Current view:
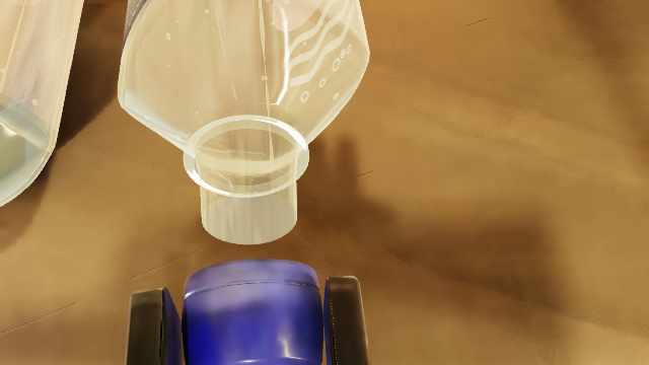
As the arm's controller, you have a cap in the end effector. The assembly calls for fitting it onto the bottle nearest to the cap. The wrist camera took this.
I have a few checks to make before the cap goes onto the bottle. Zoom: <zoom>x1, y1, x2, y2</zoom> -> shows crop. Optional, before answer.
<zoom>60, 85, 340, 365</zoom>
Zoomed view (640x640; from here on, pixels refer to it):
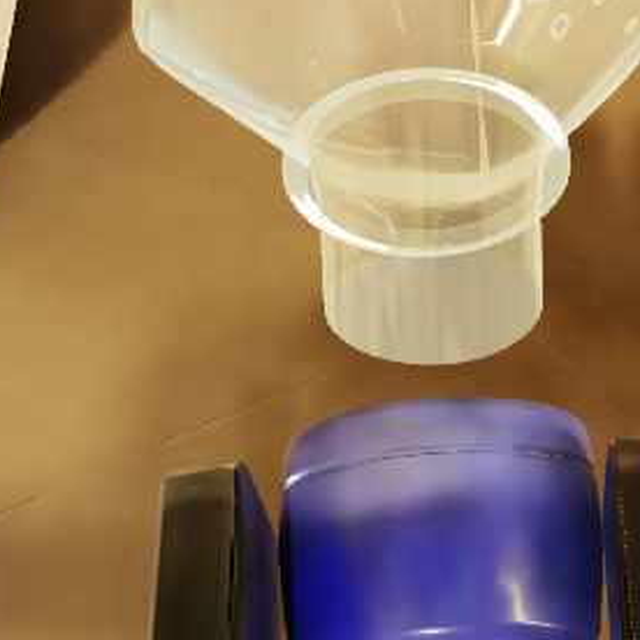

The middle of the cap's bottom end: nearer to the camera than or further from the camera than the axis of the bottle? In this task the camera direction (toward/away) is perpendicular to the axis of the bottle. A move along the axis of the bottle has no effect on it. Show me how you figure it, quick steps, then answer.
Leading end at [438, 438], bottle at [435, 308]
Gap along the axis ≈ 14.3 mm
Pushed straight on, it lands at [432, 317]
Its miss has a component of 9.6 px further from the camera
Scale that way ≈ 5.23 px/mm
Offset = 9.6 / 5.23 = 1.8 mm
Answer: further

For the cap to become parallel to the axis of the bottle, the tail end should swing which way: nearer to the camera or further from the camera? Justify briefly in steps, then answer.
If it were straight, the cap would be seen about 62° from end-on
It's seen about 75° from end-on
Its tail end leans 75 - 62 = 13° further from the camera, so its leading end points nearer to the camera
Answer: nearer
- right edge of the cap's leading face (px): [587, 429]
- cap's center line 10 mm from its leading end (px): [442, 539]
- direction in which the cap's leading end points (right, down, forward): [-0.09, -0.92, 0.39]
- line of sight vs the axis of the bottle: 56°
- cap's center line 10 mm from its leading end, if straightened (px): [442, 531]
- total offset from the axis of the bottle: 1.9 mm
